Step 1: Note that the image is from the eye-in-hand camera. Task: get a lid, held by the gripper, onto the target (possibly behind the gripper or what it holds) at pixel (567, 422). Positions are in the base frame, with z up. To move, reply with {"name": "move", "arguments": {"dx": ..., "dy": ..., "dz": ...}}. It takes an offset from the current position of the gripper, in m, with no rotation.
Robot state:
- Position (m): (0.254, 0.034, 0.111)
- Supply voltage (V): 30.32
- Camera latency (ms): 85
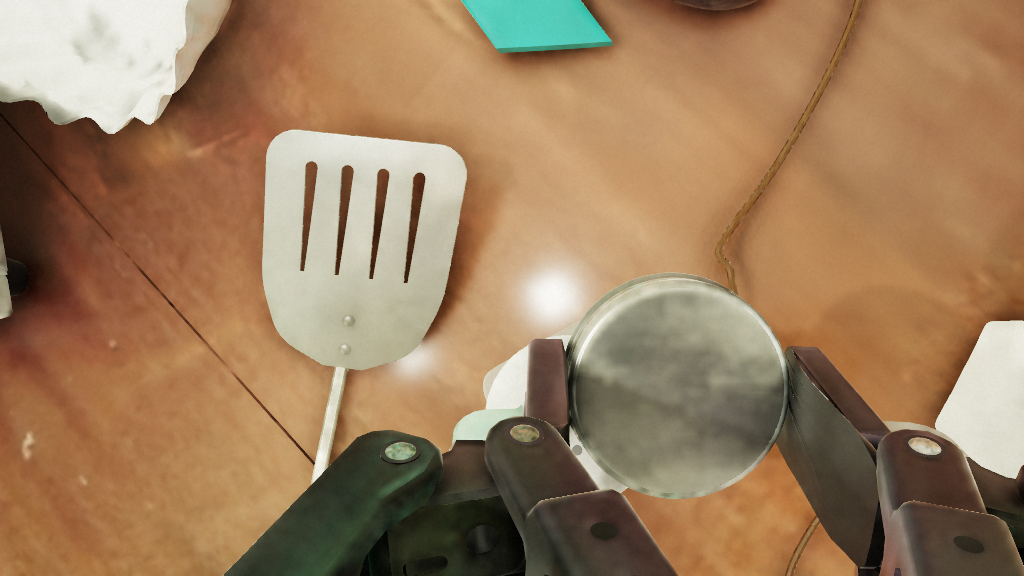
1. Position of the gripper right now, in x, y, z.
(0.254, 0.034, 0.111)
